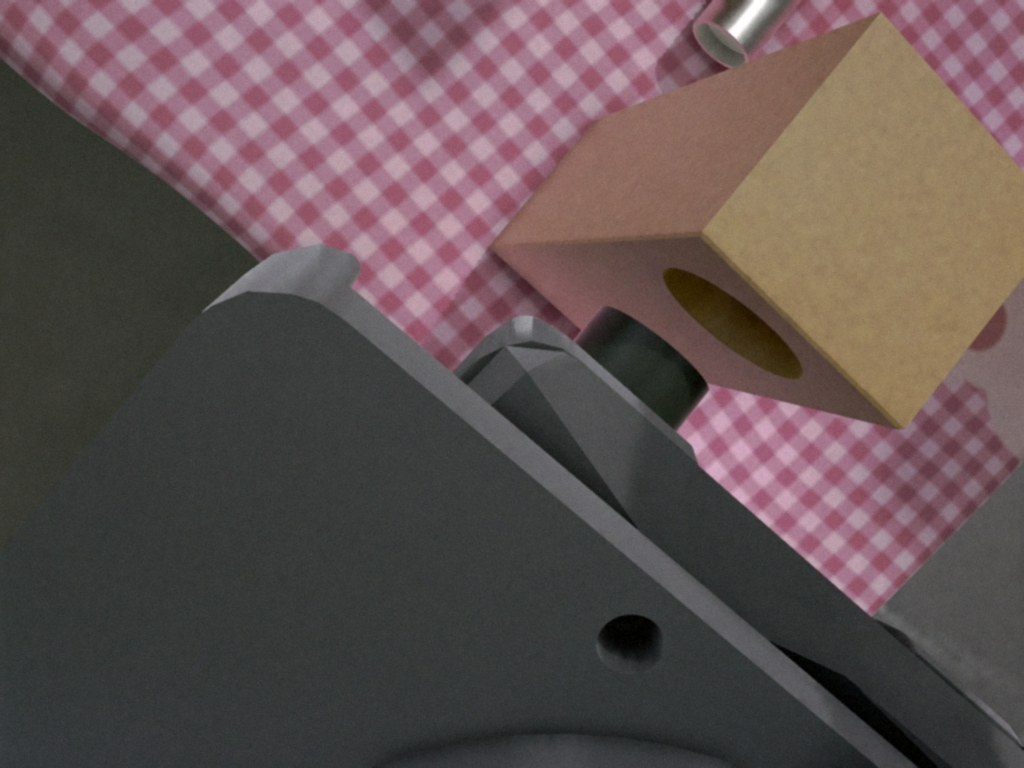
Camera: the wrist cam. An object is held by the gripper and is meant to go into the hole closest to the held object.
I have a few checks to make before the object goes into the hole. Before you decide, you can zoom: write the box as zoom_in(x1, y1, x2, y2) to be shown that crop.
zoom_in(490, 140, 840, 490)
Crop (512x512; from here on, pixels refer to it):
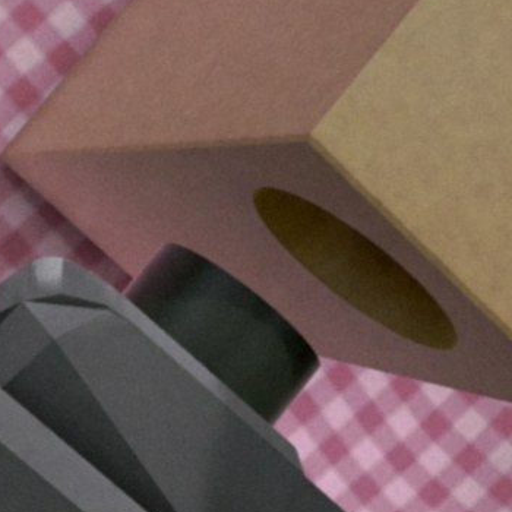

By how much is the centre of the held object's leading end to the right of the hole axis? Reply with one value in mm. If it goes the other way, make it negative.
-6.8
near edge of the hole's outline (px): (376, 244)
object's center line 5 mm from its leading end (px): (210, 343)
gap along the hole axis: 10.2 mm
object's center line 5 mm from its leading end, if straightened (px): (210, 342)
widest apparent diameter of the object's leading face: 200 px
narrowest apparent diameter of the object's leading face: 40 px
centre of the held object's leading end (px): (239, 306)

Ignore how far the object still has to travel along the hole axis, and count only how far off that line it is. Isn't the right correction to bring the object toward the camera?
Yes

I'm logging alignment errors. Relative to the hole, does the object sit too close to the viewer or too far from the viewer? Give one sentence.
It sits too far from the viewer.
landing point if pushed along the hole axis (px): (298, 233)
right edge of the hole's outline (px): (453, 348)
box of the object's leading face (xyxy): [161, 242, 320, 369]
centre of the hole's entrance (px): (352, 269)
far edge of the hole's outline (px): (332, 291)
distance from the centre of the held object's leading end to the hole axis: 7.1 mm
